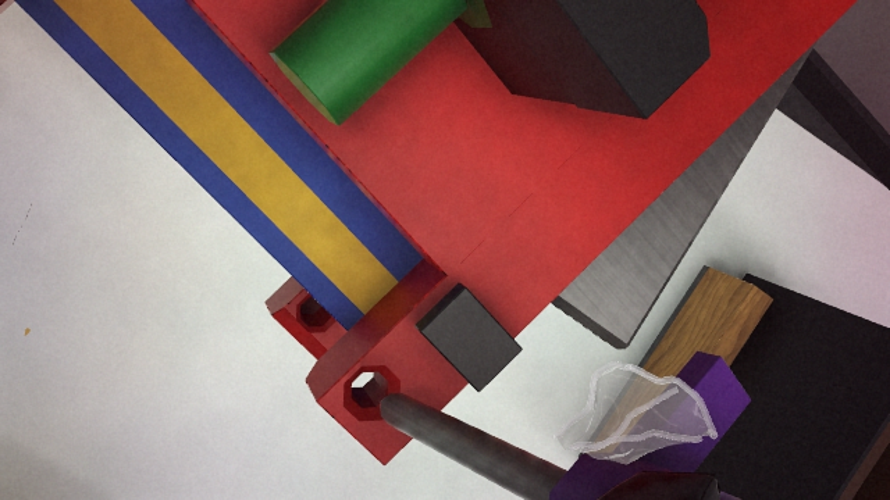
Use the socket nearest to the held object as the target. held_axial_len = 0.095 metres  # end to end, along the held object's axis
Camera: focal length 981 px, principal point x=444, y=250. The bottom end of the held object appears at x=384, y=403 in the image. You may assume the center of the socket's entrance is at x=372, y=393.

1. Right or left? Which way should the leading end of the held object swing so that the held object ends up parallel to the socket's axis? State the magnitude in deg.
Right, 10°

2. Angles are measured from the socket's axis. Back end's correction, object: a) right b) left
b

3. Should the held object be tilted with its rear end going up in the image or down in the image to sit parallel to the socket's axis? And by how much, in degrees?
Down, 7°

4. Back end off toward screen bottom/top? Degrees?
Toward screen top, 7°

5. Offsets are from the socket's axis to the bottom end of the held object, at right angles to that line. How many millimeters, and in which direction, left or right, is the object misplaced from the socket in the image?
2.1 mm, right

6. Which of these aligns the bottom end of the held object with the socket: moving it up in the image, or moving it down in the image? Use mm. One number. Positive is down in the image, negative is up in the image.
-1.6

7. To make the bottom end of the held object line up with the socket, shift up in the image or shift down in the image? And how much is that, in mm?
Up, 1.6 mm
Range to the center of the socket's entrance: 19.5 cm
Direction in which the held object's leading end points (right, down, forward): [-0.46, -0.07, 0.88]
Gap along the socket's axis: 1.8 mm
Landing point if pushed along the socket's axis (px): x=382, y=400
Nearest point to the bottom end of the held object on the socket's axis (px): x=374, y=396
